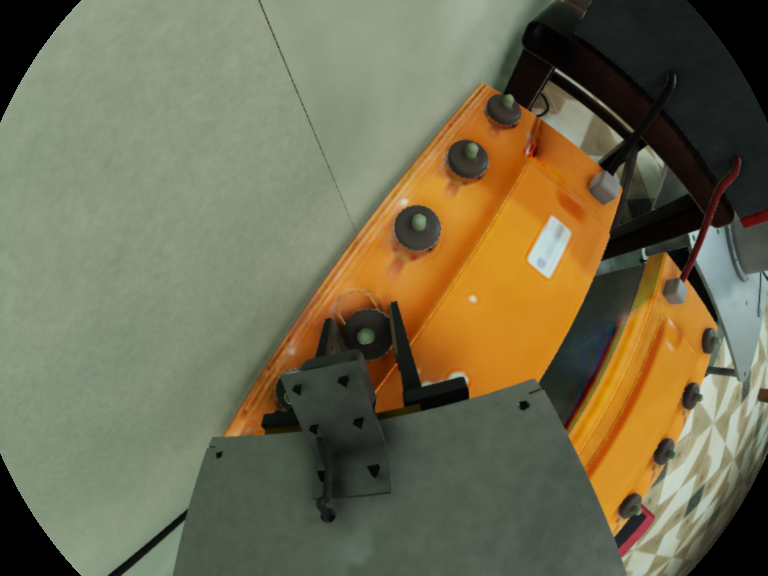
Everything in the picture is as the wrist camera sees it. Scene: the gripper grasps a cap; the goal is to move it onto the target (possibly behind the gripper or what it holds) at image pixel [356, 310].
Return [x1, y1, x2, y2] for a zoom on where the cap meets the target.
[290, 240, 440, 390]
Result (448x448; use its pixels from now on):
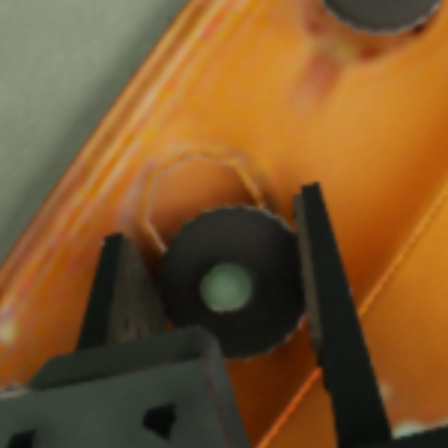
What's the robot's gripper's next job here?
Tilt the cap's back end 4° to the right, pivoting on its leading end. Move the cap 9.7 mm to the left and 16.3 mm toward the top of the picture. Then slide it straight on.
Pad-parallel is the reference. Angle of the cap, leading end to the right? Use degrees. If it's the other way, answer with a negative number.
0
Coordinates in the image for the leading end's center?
(238, 280)
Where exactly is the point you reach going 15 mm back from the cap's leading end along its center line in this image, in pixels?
(228, 286)
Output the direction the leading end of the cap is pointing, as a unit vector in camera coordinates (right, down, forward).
[0.10, 0.07, 0.99]
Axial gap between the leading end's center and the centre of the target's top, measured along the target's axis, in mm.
Hard to tell when looking along the axis: probably 0 to 18 mm. A side view would help.
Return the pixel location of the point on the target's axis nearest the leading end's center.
(197, 210)
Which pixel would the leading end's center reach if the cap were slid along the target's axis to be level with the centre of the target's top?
(240, 279)
